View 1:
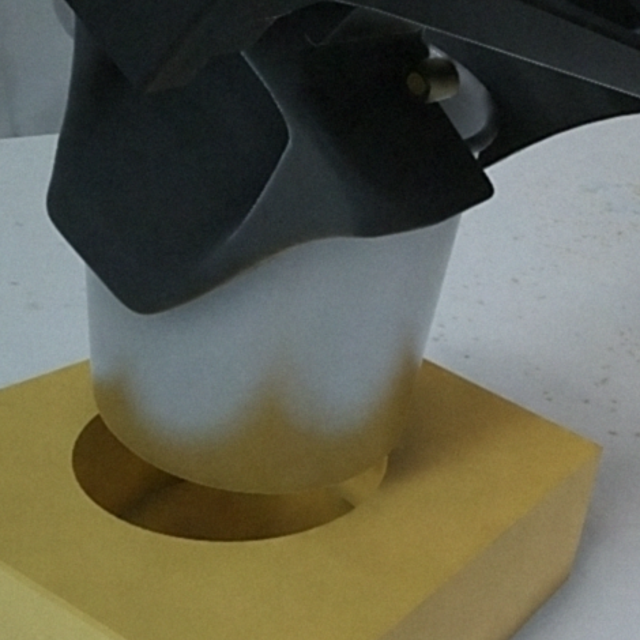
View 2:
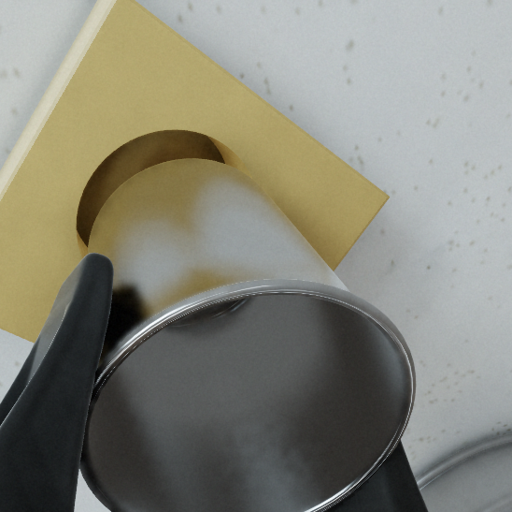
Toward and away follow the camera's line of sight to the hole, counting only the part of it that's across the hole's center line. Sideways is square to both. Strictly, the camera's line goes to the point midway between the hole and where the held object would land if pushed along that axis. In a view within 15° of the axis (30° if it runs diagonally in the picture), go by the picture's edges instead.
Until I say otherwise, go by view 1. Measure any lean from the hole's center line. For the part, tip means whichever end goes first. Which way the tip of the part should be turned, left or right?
It should be turned to the right.
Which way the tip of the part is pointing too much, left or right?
It points too much to the left.
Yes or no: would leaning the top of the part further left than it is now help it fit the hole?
yes
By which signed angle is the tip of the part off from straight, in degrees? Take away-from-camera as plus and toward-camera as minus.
+6°
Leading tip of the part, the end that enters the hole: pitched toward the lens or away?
Away
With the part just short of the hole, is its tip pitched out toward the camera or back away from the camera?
Back away from the camera
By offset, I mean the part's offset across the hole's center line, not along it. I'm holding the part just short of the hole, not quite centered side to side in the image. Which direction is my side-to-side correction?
Leftward.
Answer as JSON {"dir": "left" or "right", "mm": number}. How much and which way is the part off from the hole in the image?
{"dir": "right", "mm": 4.0}
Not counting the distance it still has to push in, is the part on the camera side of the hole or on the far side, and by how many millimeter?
On the far side, 0.8 mm.
